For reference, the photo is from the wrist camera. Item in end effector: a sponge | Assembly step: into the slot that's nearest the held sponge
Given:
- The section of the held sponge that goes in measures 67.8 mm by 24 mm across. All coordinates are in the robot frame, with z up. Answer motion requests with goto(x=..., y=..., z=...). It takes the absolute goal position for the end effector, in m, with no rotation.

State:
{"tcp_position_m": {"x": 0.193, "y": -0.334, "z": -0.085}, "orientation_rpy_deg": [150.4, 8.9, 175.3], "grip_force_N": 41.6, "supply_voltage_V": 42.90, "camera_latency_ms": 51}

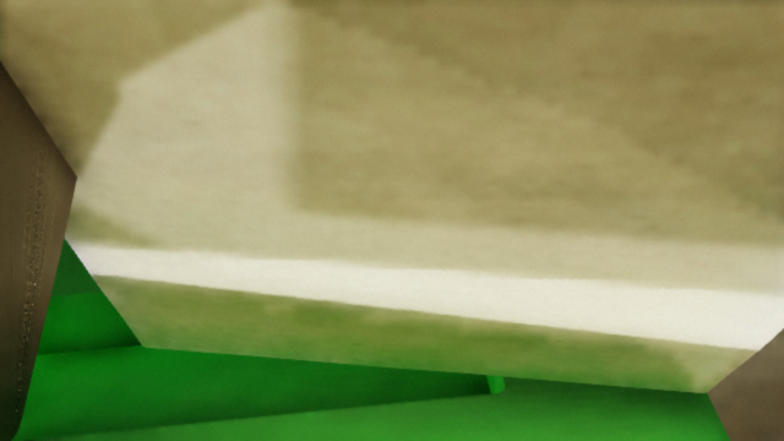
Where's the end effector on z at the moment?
-0.085 m

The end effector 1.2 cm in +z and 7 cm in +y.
goto(x=0.193, y=-0.264, z=-0.073)
